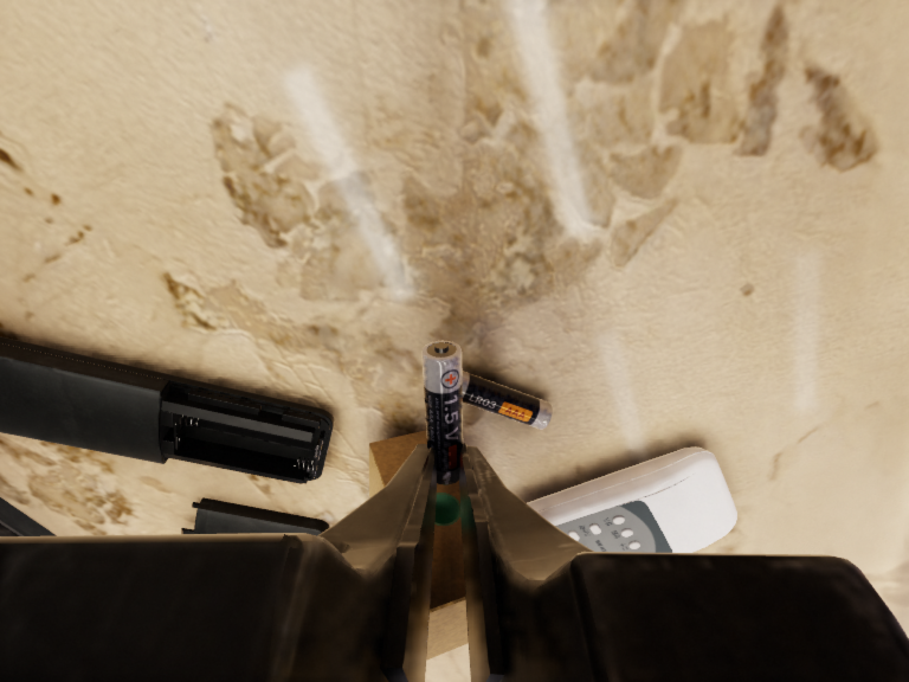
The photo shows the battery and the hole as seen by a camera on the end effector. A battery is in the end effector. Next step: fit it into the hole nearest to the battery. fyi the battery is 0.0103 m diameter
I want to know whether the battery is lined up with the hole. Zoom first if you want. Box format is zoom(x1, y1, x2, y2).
zoom(350, 380, 540, 570)
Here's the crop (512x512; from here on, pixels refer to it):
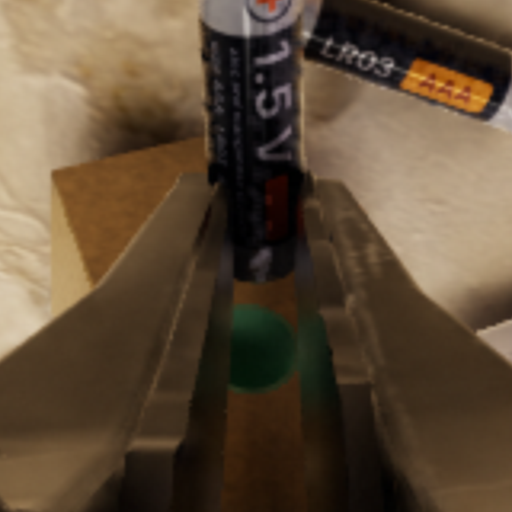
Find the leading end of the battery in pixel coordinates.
[259, 251]
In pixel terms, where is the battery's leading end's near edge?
[254, 286]
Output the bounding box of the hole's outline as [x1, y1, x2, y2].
[202, 309, 295, 388]
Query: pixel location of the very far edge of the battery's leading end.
[263, 218]
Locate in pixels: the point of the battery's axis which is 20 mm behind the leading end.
[253, 108]
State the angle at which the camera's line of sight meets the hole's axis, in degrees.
36
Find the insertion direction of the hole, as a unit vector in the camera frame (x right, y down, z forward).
[-0.10, 0.82, 0.57]
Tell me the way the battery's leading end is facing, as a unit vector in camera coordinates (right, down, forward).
[0.02, 0.87, 0.50]
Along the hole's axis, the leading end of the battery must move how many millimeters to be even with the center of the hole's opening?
16.6 mm
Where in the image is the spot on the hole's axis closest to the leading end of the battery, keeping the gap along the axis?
[261, 254]
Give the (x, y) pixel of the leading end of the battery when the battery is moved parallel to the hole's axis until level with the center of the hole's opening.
[247, 344]
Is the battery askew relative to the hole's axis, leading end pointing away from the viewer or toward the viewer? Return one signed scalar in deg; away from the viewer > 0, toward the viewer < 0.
-4
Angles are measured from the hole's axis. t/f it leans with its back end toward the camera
false
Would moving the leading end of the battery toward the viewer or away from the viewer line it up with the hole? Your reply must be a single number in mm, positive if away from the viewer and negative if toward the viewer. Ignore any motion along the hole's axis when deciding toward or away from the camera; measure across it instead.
-0.5
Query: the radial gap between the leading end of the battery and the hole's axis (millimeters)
0.5
